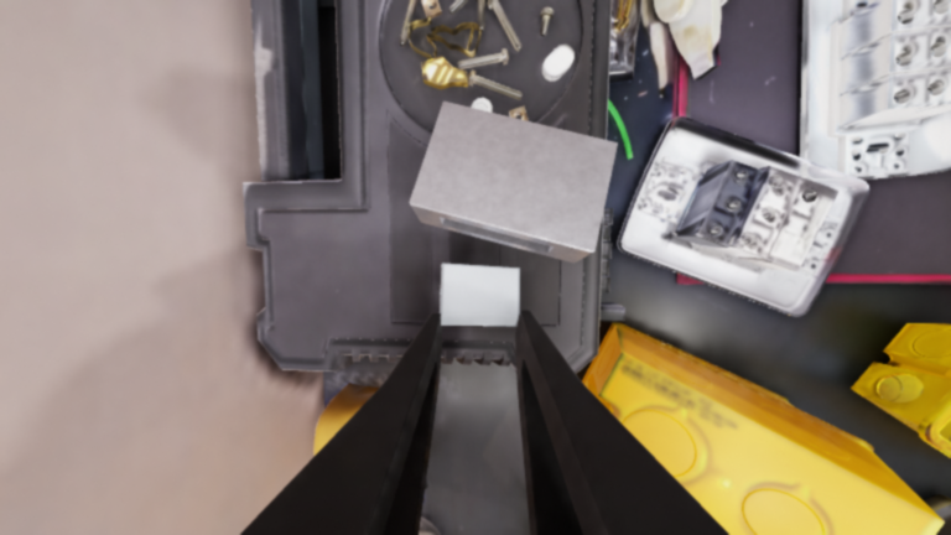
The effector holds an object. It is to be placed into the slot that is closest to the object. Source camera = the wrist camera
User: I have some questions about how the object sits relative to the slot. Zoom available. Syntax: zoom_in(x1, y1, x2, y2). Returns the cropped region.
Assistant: zoom_in(390, 180, 610, 400)
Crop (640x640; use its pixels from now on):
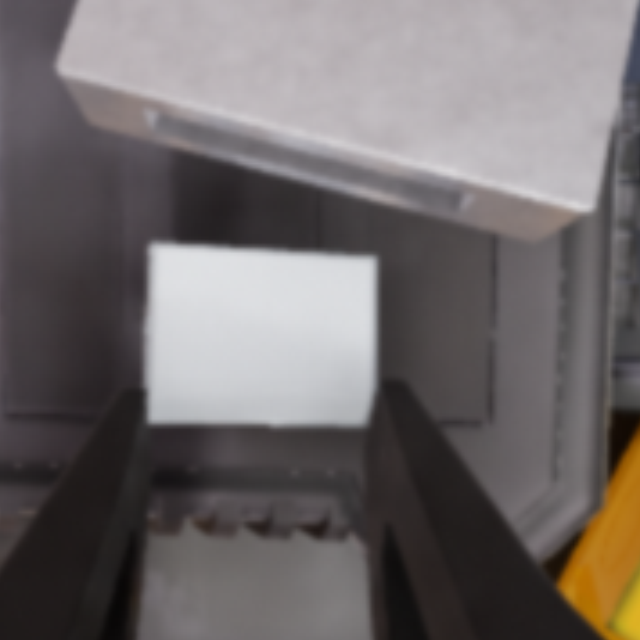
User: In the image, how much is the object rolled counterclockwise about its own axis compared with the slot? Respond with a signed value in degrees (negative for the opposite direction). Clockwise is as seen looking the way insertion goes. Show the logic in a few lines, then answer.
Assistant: Across its leading end, its midline runs from (151, 244) to (373, 258)
Matched to the slot, that would run from (151, 248) to (380, 254)
So it's rolled about 14° clockwise
Answer: -14
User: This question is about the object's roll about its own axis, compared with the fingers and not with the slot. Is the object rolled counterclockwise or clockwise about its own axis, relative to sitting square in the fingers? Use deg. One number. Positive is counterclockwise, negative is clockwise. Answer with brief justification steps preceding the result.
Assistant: Across its leading end, its midline runs from (151, 244) to (373, 258)
Square in the fingers, that would run from (150, 248) to (380, 254)
So it's rolled about 13° clockwise
Answer: -13
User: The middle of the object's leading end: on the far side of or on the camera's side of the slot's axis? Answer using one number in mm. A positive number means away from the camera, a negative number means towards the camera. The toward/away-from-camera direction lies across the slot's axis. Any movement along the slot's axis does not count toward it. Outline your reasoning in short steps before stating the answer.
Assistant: Leading end at (265, 251), slot at (305, 162)
Gap along the axis ≈ 5.7 mm
Pushed straight in, it lands at (278, 206)
Its miss has a component of 49.4 px away from the camera
Scale that way ≈ 2.37 px/mm
Offset = 49.4 / 2.37 = 20.8 mm
Answer: 20.8
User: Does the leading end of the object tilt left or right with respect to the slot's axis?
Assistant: left
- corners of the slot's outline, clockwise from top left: (143, 108), (476, 196), (458, 213), (152, 131)
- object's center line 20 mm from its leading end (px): (261, 421)
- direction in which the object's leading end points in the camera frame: [0.03, -0.99, 0.14]
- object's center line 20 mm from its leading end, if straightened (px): (219, 415)
